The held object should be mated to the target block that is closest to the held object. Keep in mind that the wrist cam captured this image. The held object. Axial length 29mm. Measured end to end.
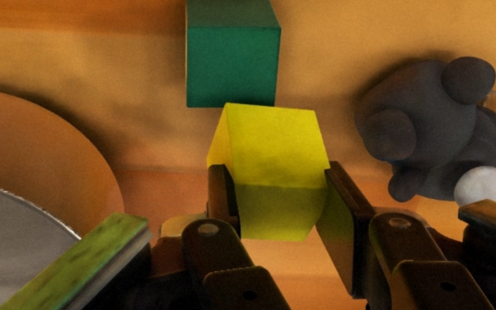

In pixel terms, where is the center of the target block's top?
(232, 69)
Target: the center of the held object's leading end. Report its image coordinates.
(258, 134)
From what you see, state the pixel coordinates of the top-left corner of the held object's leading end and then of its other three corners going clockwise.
(225, 101), (314, 109), (287, 163), (206, 157)
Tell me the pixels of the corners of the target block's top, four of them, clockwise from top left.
(186, 27), (282, 27), (275, 108), (185, 109)
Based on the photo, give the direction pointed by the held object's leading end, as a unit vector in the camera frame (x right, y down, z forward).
[-0.05, -0.67, 0.74]
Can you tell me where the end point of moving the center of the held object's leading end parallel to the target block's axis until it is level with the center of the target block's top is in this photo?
(256, 124)
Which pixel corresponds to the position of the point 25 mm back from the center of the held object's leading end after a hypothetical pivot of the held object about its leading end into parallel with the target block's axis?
(269, 185)
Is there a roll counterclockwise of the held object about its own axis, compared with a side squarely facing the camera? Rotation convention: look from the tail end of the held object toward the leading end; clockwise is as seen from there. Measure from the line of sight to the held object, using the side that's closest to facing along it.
No
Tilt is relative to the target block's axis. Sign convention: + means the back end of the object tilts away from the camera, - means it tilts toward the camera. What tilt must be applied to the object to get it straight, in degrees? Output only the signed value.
-16
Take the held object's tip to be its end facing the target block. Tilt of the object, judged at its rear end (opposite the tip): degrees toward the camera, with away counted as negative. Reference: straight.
-16°
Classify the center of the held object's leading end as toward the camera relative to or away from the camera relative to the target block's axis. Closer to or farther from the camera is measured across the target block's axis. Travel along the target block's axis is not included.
Away
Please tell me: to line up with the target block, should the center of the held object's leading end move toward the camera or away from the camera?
Toward
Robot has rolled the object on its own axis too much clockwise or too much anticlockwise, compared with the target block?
clockwise
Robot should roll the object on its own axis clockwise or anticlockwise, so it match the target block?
anticlockwise
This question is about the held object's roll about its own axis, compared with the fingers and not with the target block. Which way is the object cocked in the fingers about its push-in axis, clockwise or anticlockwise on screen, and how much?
clockwise, 10°
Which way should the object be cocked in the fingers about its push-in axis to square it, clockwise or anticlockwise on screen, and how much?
anticlockwise, 10°
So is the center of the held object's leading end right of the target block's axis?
Yes
